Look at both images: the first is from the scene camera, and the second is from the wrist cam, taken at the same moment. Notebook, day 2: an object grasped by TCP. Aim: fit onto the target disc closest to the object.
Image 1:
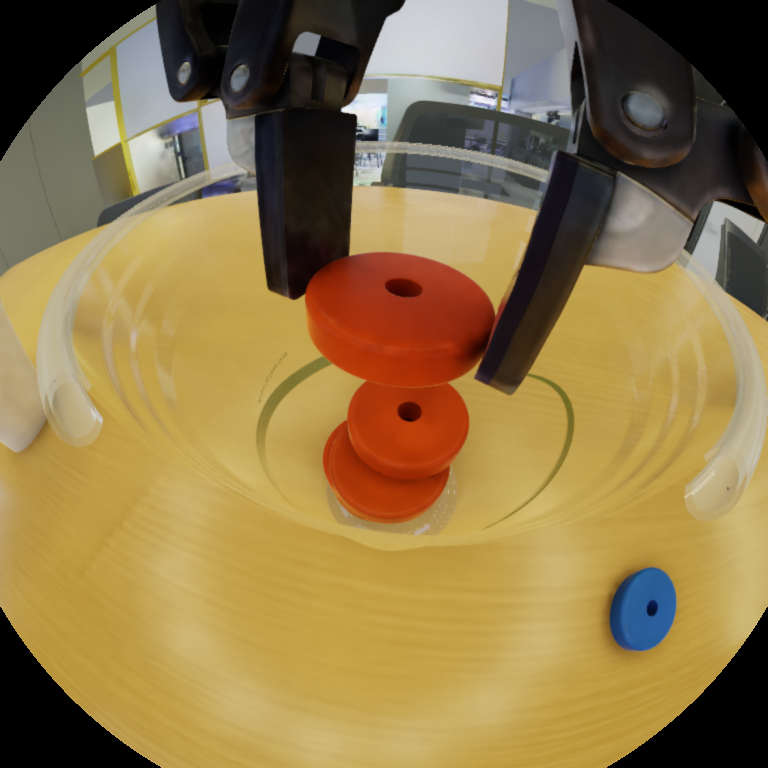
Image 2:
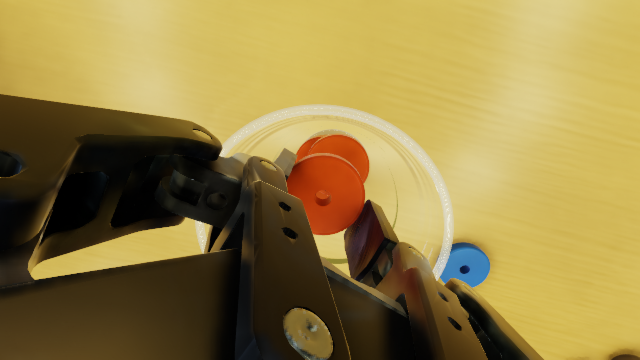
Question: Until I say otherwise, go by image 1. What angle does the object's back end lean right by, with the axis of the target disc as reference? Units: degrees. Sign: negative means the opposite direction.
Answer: 4.2

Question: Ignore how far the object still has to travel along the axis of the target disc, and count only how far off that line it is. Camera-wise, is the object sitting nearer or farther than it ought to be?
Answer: nearer

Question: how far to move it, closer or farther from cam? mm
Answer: farther, 3.4 mm

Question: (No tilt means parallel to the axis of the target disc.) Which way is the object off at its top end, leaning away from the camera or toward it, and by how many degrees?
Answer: Away from the camera, 2.3°

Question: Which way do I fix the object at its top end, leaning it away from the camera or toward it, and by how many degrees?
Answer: Toward the camera, 2.3°
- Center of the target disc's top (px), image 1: [409, 411]
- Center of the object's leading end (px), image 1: [397, 324]
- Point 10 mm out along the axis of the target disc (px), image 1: [412, 390]
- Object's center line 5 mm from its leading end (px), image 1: [400, 304]
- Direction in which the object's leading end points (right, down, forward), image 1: [-0.10, 0.67, 0.73]
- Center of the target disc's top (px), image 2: [337, 167]
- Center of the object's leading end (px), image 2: [322, 191]
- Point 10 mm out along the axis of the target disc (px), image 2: [336, 172]
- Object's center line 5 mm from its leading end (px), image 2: [322, 195]
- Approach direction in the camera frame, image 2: [0.08, -0.31, 0.95]
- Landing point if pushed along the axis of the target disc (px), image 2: [327, 171]
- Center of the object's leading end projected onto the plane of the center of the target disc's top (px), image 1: [391, 418]
